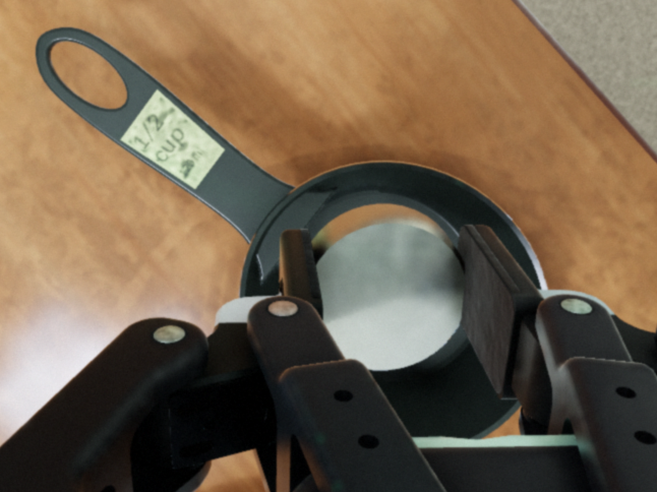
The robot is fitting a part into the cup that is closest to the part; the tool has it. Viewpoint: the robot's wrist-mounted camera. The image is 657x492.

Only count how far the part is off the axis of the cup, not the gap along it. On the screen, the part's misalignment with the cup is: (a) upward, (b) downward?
(a) upward

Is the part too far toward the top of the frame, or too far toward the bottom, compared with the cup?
Too far toward the top

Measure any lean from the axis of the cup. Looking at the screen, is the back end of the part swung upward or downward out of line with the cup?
downward

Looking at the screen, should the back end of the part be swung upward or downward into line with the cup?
upward

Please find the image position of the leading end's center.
(379, 280)

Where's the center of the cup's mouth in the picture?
(394, 313)

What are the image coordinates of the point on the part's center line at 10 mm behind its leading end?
(386, 298)

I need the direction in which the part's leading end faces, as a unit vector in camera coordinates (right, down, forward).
[-0.04, -0.33, 0.94]

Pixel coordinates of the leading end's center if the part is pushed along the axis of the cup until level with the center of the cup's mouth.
(370, 256)

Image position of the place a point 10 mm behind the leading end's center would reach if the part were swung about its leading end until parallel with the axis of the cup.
(382, 290)
